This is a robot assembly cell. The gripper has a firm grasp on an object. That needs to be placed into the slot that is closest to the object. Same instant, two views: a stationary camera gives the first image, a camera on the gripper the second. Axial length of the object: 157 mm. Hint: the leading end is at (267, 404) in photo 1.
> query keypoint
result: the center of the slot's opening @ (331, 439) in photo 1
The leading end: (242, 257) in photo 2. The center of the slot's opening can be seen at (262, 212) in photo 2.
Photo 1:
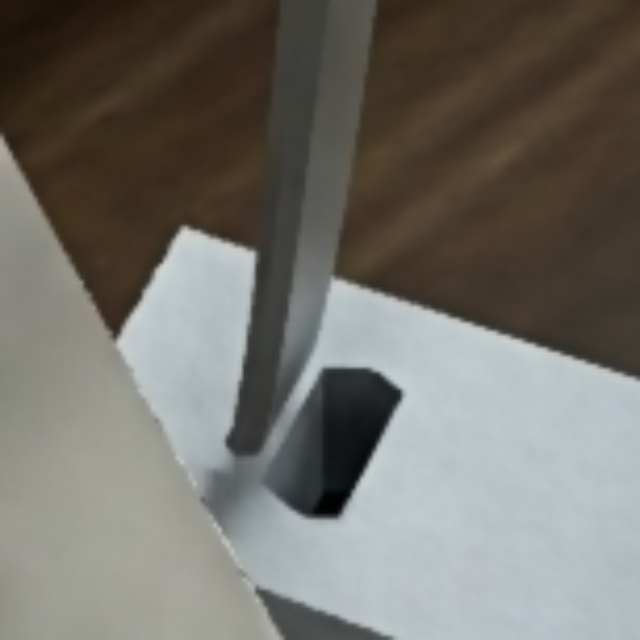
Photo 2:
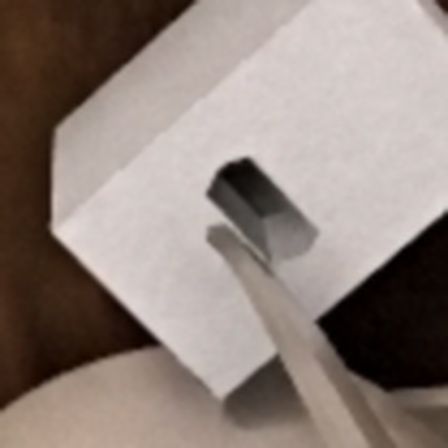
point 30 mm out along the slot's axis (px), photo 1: (331, 160)
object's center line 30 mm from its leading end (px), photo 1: (301, 143)
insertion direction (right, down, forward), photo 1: [0.14, 0.57, 0.81]
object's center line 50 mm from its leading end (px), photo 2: (341, 426)
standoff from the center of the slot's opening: 3.5 mm
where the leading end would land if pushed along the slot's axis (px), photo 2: (239, 246)
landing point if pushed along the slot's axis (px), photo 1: (268, 433)
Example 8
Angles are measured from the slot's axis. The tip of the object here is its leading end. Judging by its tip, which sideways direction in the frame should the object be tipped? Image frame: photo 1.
Right
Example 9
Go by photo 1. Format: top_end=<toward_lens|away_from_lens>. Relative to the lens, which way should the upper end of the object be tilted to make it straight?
top_end=away_from_lens
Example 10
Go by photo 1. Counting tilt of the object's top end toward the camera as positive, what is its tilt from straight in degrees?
4°
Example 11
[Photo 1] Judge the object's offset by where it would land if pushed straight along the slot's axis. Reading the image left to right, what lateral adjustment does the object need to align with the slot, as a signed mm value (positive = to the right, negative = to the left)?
+4.2 mm
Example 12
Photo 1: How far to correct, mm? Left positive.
-4.2 mm
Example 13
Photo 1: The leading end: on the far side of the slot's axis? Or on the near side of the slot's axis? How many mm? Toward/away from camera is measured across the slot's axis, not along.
far side, 0.6 mm
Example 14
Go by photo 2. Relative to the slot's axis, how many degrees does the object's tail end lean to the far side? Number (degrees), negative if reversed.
-2
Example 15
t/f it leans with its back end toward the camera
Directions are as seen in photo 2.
true
